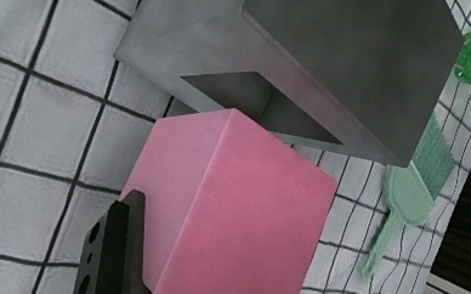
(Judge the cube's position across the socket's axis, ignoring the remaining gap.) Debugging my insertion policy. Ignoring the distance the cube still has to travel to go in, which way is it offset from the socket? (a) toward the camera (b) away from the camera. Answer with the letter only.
a

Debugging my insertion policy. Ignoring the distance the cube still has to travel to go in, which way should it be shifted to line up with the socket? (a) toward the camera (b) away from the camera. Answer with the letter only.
b

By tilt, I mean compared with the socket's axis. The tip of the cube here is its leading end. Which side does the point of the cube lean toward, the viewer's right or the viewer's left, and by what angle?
The viewer's left, 4°

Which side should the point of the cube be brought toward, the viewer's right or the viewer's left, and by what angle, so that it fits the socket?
The viewer's right, 4°

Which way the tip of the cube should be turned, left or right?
It should be turned to the right.

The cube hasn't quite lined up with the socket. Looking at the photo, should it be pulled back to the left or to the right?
It should be pulled back to the left.

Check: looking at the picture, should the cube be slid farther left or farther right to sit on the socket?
Farther left

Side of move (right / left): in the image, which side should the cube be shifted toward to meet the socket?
Left

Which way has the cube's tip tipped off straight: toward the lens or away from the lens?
Away from the lens, by 8°.
